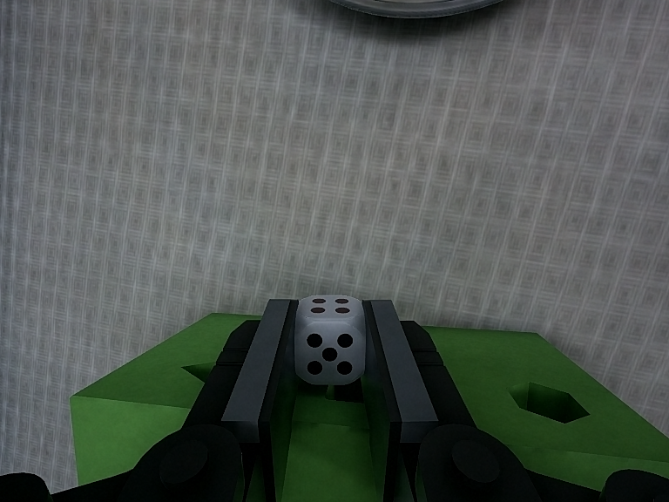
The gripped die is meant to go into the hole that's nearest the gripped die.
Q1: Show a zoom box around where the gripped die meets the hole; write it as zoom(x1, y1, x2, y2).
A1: zoom(220, 230, 440, 450)
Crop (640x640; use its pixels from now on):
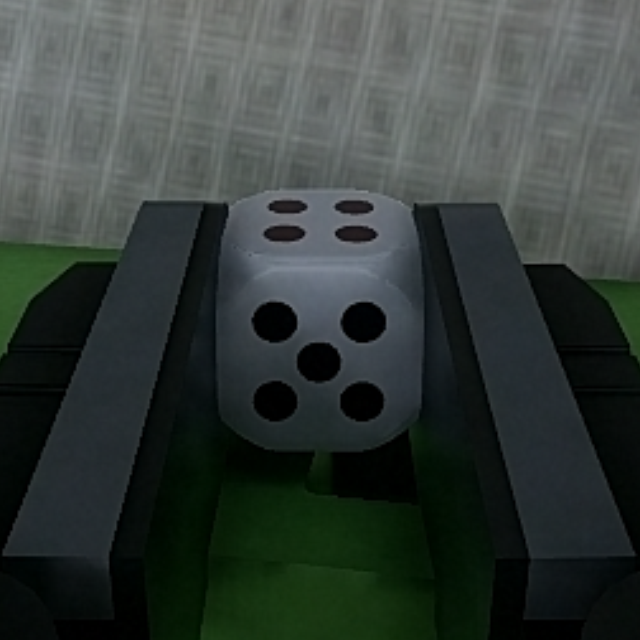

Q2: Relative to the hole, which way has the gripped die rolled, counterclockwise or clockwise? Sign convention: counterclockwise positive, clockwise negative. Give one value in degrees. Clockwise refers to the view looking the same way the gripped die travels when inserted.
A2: 9

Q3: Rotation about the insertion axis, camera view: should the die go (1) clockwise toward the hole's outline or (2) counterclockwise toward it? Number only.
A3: 1

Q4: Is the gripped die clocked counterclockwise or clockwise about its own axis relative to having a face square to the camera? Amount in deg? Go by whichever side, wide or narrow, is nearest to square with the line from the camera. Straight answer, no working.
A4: 0°

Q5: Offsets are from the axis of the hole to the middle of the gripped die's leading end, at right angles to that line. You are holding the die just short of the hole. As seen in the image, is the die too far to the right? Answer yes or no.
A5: No

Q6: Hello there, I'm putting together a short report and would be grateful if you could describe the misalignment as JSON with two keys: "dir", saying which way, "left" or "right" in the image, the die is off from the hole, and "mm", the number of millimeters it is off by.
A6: {"dir": "left", "mm": 8.5}

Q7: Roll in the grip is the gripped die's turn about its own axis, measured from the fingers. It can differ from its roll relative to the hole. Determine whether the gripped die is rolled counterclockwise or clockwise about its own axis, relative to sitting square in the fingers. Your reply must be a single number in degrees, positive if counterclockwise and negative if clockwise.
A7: 0

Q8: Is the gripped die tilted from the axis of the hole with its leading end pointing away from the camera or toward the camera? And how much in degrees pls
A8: away, 5°

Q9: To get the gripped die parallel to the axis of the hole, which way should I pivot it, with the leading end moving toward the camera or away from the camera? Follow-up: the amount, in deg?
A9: toward, 5°

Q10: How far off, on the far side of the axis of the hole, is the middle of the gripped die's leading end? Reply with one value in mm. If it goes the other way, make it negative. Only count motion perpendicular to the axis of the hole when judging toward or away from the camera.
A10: -0.4
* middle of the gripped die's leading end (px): (319, 399)
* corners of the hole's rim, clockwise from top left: (333, 394), (513, 409), (521, 515), (301, 493)
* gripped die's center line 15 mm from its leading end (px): (320, 238)
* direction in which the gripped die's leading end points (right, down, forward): [-0.01, 0.98, 0.22]
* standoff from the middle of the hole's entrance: 4.4 mm
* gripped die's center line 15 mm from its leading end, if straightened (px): (320, 231)
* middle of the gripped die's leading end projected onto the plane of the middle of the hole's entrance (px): (319, 447)
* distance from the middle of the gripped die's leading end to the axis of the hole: 8.5 mm
